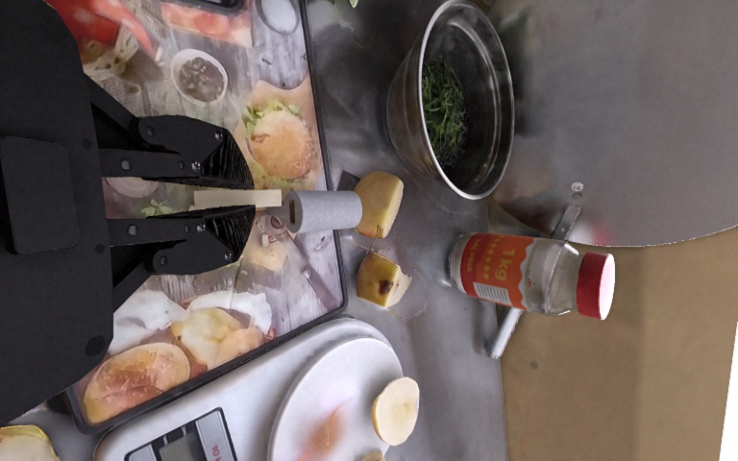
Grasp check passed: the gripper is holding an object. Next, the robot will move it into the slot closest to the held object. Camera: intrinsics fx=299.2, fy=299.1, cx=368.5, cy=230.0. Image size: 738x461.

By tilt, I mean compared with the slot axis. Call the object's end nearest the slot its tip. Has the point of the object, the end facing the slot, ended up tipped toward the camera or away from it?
Toward the camera
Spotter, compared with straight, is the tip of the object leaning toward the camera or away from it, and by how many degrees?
Toward the camera, 17°
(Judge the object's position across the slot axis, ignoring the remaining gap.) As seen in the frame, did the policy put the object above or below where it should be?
Above
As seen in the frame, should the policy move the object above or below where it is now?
Below
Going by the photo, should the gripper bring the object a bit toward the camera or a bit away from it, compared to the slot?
A bit toward the camera, 2.3 mm.
